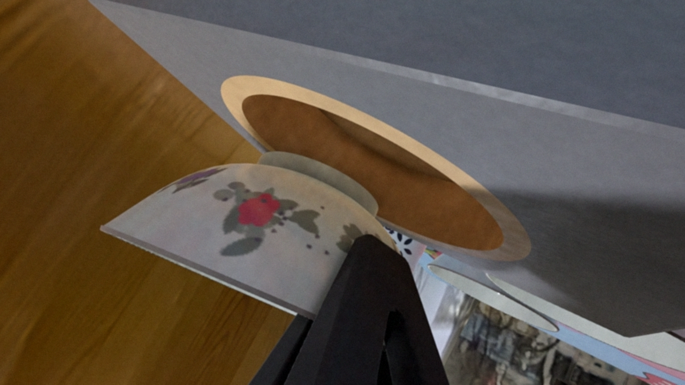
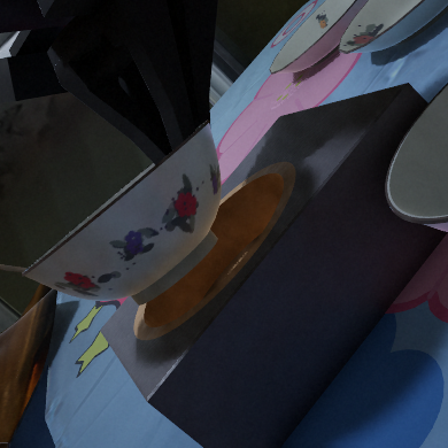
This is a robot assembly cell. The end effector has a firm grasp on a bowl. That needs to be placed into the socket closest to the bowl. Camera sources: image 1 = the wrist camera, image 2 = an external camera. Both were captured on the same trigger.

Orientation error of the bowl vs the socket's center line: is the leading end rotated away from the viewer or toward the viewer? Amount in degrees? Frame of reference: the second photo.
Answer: 6 deg toward

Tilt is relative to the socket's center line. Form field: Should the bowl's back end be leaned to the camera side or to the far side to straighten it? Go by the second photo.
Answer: The back end should be leaned 6° to the camera side.

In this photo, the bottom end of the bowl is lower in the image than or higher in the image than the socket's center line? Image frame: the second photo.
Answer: lower

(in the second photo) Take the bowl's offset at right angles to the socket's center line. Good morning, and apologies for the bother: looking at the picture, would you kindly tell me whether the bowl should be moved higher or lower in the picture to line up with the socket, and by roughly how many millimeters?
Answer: Higher, by 15 mm

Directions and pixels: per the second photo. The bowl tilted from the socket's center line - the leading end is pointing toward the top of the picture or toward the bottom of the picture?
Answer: down

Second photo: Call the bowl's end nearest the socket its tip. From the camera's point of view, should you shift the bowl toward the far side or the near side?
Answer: The far side

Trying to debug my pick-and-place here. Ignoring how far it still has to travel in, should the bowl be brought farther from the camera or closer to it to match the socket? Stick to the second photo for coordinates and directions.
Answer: Farther

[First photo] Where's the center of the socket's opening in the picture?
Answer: [364, 182]

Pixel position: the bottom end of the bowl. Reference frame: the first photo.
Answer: [318, 187]

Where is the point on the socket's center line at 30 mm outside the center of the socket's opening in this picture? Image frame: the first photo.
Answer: [311, 277]

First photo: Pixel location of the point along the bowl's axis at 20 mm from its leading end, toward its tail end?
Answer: [291, 245]

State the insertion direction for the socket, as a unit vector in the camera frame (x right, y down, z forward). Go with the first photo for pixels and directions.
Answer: [0.48, -0.86, 0.18]

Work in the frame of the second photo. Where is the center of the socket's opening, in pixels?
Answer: [210, 247]

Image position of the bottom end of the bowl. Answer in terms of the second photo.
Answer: [177, 270]

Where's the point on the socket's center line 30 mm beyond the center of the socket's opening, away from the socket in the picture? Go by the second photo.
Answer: [154, 197]

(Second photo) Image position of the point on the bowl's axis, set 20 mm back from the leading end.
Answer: [144, 230]

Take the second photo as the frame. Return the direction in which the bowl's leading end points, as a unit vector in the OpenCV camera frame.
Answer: [0.64, 0.77, 0.09]

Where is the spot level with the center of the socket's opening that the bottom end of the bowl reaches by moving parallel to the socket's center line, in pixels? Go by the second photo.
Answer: [188, 280]

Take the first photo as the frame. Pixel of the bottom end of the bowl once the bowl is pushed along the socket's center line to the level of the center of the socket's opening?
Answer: [327, 171]
